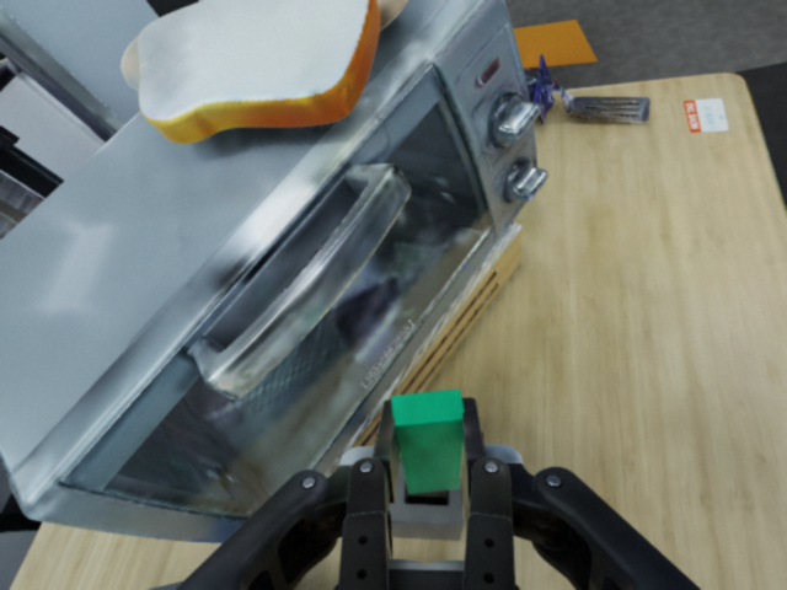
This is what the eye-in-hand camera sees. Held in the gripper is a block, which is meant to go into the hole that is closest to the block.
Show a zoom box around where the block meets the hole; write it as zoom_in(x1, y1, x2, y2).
zoom_in(370, 380, 580, 590)
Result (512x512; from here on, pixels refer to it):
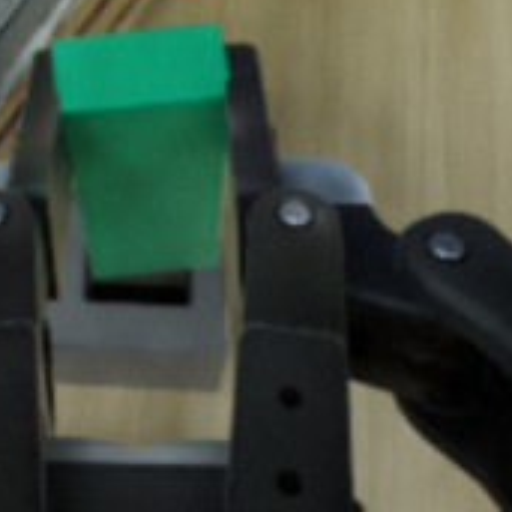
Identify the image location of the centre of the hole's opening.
(137, 274)
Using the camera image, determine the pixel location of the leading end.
(151, 241)
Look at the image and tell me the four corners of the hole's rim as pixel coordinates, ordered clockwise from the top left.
(84, 243), (191, 248), (193, 306), (81, 301)
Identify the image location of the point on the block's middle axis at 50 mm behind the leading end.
(146, 159)
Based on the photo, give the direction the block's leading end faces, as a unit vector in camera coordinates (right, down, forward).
[0.09, 0.67, 0.74]
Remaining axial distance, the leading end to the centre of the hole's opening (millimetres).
Hard to tell at this size: probably 28 to 60 mm. A closer look would settle it.
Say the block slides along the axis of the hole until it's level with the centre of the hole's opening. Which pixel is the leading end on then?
(150, 300)
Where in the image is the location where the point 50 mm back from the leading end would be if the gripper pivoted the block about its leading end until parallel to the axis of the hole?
(153, 160)
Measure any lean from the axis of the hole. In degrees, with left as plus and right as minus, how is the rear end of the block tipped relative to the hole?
+1.6°
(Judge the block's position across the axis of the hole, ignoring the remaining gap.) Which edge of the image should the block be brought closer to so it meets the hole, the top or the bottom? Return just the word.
top
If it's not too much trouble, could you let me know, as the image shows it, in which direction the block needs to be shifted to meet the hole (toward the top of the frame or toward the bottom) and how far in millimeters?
Toward the top of the frame, 7 mm
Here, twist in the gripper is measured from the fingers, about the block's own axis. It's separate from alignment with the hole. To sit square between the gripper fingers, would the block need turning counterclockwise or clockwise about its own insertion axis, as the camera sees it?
Clockwise
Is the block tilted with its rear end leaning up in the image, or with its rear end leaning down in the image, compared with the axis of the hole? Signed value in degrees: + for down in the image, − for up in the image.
-0.4
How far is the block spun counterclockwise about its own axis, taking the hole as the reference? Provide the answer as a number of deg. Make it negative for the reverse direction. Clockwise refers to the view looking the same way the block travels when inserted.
7.4
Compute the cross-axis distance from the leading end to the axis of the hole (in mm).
7 mm
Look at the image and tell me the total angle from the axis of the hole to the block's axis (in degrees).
1.7°
